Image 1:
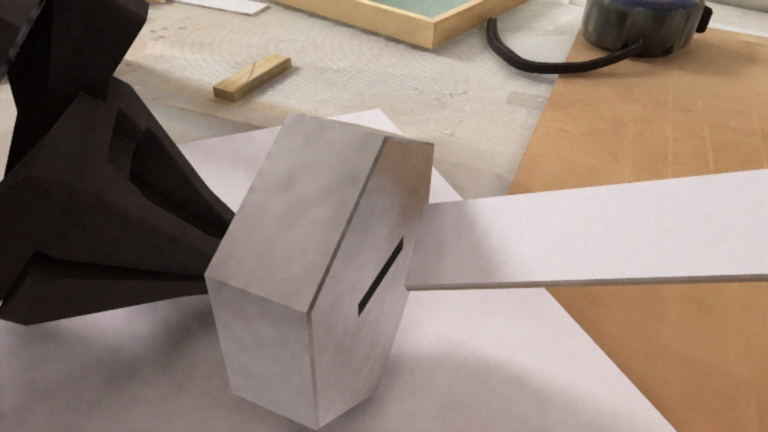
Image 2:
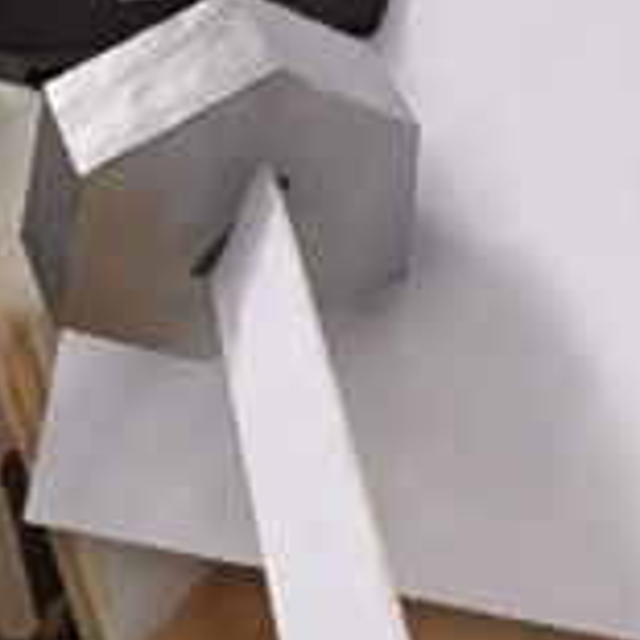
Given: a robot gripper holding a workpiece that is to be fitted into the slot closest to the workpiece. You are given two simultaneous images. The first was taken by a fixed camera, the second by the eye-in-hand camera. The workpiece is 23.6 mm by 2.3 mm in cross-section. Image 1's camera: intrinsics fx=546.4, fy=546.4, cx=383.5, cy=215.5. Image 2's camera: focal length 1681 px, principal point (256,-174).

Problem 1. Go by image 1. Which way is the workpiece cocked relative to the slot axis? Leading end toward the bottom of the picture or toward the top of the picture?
down

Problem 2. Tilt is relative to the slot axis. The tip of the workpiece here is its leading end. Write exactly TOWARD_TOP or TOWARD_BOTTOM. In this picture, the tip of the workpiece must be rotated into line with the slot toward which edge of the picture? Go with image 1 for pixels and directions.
TOWARD_TOP

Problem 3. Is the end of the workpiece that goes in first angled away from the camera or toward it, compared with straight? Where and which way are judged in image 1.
away

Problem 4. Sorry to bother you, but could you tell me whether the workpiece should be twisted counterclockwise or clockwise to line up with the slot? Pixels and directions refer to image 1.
Clockwise

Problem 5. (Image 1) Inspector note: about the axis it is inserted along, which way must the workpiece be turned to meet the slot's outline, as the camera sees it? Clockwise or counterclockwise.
clockwise

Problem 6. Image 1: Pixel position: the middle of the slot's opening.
(382,274)

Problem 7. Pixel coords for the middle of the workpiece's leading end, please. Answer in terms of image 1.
(416,245)

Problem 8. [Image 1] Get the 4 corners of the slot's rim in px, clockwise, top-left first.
(403,235), (402,248), (358,317), (358,304)

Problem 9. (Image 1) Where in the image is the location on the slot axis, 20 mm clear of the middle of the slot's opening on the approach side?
(463,301)

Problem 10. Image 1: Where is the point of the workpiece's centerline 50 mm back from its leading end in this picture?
(657,229)

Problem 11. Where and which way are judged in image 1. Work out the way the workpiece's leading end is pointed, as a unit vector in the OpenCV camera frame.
[-0.89, 0.09, 0.45]

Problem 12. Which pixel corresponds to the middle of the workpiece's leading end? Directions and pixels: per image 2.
(241,223)

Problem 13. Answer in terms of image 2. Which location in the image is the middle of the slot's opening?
(239,227)

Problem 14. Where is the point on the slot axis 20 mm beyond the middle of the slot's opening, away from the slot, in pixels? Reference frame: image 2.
(282,315)

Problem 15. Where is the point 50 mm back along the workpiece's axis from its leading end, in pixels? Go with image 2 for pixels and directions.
(286,412)

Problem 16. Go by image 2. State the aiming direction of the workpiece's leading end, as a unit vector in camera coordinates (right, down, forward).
[-0.14, -0.32, 0.94]

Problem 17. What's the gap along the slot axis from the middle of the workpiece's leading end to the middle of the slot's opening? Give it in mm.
6.1 mm

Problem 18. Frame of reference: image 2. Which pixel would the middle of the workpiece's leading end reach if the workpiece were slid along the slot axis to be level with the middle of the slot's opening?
(229,198)

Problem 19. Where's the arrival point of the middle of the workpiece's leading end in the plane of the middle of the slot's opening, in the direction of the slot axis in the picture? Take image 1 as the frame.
(392,237)

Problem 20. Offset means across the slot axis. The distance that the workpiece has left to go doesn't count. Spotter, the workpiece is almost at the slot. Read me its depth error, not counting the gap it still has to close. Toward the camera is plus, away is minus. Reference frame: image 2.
+8.9 mm

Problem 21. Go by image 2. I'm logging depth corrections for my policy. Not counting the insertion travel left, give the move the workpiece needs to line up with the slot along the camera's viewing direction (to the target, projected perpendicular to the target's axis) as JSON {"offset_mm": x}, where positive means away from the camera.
{"offset_mm": 8.9}
